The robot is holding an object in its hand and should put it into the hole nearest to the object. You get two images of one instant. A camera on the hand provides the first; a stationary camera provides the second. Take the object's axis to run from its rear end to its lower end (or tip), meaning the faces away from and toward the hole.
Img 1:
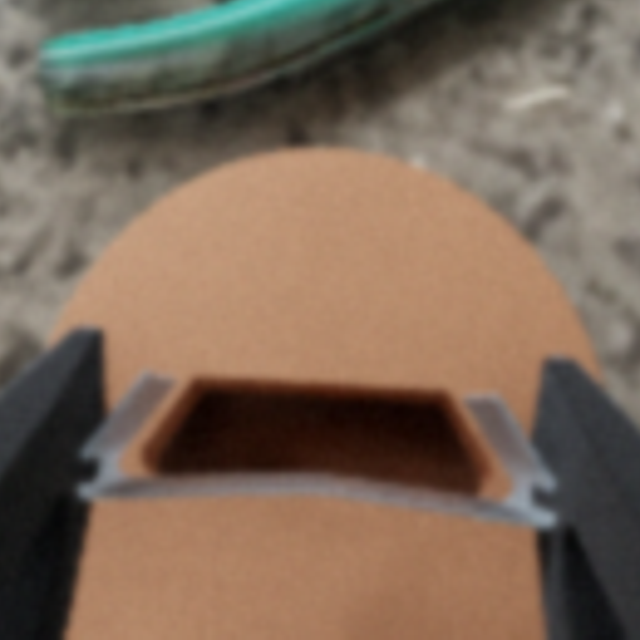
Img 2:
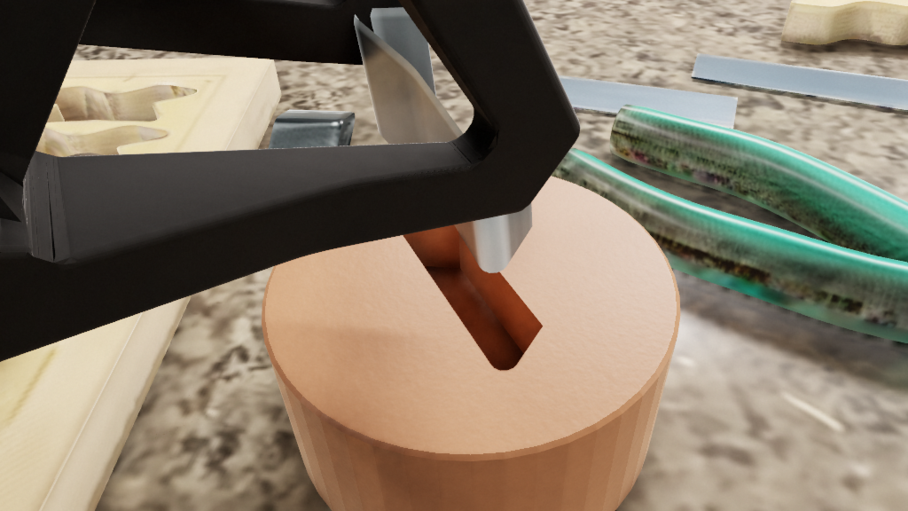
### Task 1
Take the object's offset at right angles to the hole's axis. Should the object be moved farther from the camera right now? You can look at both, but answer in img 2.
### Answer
Yes

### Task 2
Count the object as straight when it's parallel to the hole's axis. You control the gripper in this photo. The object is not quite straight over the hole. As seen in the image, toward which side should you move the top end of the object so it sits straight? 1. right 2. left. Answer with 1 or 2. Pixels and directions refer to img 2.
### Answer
1

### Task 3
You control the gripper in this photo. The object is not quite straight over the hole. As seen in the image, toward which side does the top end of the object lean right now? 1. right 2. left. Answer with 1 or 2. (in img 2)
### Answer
2

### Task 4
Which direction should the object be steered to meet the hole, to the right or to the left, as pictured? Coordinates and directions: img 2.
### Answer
It should be steered to the right.

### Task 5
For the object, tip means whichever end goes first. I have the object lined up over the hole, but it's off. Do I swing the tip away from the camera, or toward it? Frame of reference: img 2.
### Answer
Toward the camera.
